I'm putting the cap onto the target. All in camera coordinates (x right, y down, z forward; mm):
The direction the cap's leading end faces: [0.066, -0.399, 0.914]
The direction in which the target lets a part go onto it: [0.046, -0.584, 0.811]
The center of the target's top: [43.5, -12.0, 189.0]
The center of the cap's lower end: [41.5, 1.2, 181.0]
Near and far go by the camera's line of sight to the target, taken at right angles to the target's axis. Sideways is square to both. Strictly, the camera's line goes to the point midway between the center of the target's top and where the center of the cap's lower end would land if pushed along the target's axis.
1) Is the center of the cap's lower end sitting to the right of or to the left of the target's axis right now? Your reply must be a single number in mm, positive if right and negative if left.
-3
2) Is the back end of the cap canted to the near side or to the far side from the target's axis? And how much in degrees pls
Near side, 12°
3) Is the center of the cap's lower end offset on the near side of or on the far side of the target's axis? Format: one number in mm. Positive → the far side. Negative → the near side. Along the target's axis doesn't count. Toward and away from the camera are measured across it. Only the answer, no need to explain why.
5
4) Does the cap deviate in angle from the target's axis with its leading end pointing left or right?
Left
